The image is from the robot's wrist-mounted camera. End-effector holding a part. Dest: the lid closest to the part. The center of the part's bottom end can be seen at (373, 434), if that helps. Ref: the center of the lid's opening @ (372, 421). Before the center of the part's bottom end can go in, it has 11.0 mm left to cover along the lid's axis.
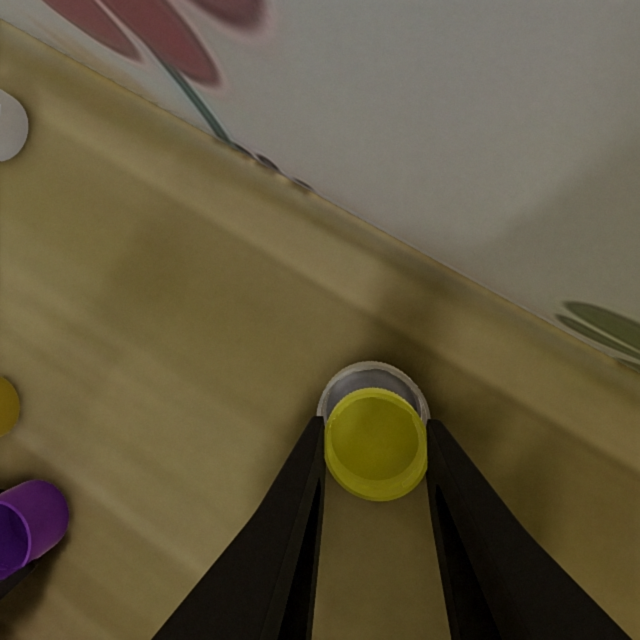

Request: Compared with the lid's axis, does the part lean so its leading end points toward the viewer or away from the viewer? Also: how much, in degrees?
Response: 4.0° away
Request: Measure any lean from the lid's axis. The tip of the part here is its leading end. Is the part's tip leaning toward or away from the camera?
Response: It's leaning away from the camera.
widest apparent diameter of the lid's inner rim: 109 px
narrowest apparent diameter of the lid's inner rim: 105 px
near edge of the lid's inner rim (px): (364, 368)
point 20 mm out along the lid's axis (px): (375, 445)
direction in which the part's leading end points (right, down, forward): [0.14, 0.06, 0.99]
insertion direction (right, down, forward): [0.13, -0.01, 0.99]
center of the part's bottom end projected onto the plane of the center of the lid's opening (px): (372, 422)
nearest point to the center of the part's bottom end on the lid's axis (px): (373, 433)
